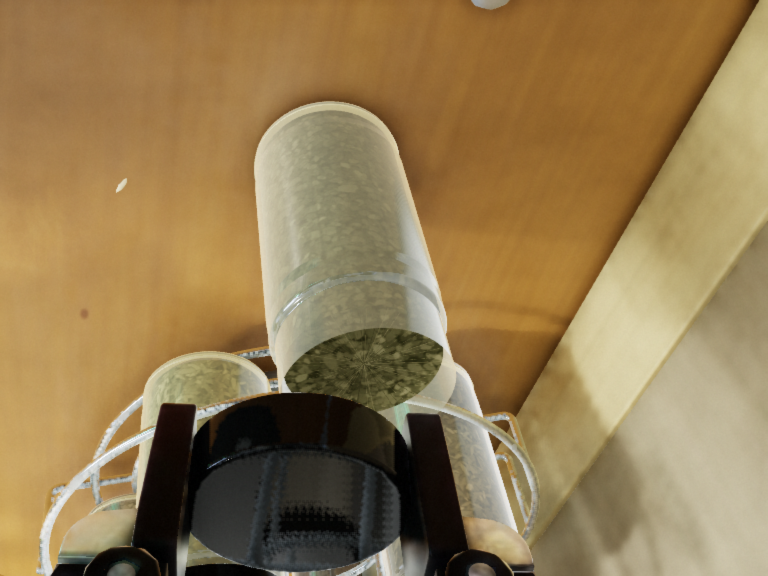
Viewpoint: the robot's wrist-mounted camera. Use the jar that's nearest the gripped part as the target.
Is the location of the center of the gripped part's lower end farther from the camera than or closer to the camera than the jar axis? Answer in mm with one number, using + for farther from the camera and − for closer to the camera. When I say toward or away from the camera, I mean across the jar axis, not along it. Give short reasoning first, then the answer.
Leading end at (299, 462), jar at (364, 363)
Gap along the axis ≈ 23.4 mm
Pushed straight on, it lands at (290, 376)
Its miss has a component of 1.4 px farther from the camera
Scale that way ≈ 2.88 px/mm
Offset = 1.4 / 2.88 = 0.5 mm
Answer: 0.5
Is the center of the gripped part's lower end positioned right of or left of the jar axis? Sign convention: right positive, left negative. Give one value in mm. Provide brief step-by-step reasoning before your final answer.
Leading end at (299, 462), jar at (364, 363)
Gap along the axis ≈ 23.4 mm
Pushed straight on, it lands at (290, 376)
Its miss has a component of 74.2 px left
Scale that way ≈ 4.42 px/mm
Offset = 74.2 / 4.42 = 16.8 mm
Answer: -16.8
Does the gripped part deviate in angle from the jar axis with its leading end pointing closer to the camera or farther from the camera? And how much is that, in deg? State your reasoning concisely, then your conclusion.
Leading end at (299, 462)
10 mm back along its center line: (298, 504)
If it were straight, that would be at (304, 504)
The difference has a component of 0.6 px closer to the camera
At about 2.77 px/mm, that's 0.6 / 2.77 = 0.2 mm
Its rear end leans asin(0.2 / 10) = 1° that way, so its leading end points farther from the camera
Answer: Farther, 1°
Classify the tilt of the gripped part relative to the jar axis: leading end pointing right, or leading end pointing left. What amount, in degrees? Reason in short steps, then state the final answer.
Leading end at (299, 462)
10 mm back along its center line: (298, 504)
If it were straight, that would be at (304, 504)
The difference has a component of 5.7 px left
At about 5.09 px/mm, that's 5.7 / 5.09 = 1.1 mm
Its rear end leans asin(1.1 / 10) = 6° that way, so its leading end points right
Answer: Right, 6°
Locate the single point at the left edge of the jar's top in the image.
(282, 376)
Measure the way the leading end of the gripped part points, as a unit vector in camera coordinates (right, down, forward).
[-0.05, -0.68, 0.73]
